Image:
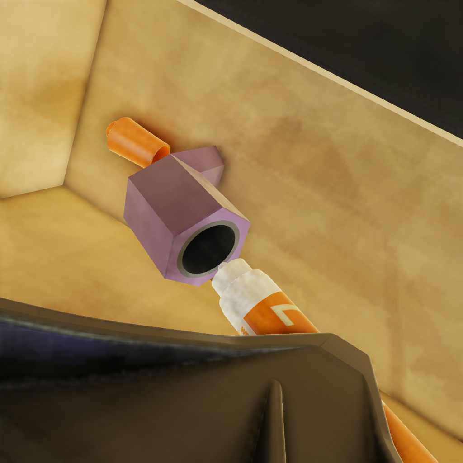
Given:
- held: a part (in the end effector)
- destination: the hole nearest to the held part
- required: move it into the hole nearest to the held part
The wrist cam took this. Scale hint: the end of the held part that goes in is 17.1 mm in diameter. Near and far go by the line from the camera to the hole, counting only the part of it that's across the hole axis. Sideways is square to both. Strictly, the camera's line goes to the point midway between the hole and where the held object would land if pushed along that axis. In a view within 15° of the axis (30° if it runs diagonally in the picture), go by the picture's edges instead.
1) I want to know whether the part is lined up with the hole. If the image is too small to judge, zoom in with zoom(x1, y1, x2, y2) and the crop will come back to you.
zoom(110, 180, 330, 400)
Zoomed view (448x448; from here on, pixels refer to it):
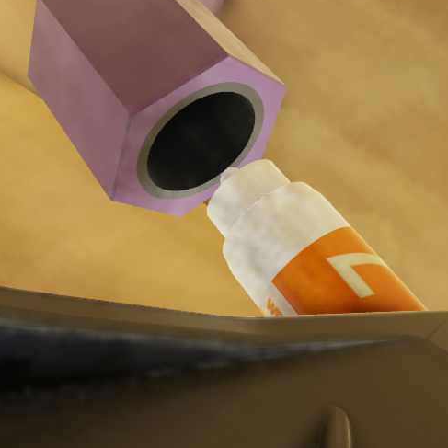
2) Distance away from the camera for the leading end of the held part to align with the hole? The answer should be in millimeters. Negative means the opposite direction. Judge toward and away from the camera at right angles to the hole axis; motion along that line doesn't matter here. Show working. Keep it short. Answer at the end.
Leading end at (225, 171), hole at (203, 142)
Gap along the axis ≈ 10.2 mm
Pushed straight in, it lands at (191, 130)
Its miss has a component of 17.3 px nearer to the camera
Scale that way ≈ 3.68 px/mm
Offset = 17.3 / 3.68 = 4.7 mm
=> +4.7
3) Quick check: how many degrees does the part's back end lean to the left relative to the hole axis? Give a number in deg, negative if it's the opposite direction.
0
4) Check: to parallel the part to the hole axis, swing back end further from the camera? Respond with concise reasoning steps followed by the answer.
Leading end at (225, 171)
20 mm back along its center line: (308, 270)
If it were straight, that would be at (304, 265)
The difference has a component of 7.7 px further from the camera
At about 3.0 px/mm, that's 7.7 / 3.0 = 2.6 mm
Its back end leans asin(2.6 / 20) = 7° that way, so its leading end points nearer to the camera
=> no
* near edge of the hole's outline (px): (177, 112)
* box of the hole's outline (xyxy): [147, 91, 255, 190]
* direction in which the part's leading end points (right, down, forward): [-0.59, -0.65, 0.48]
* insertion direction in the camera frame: [-0.56, -0.59, 0.59]
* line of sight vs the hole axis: 54°
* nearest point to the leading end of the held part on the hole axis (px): (236, 183)
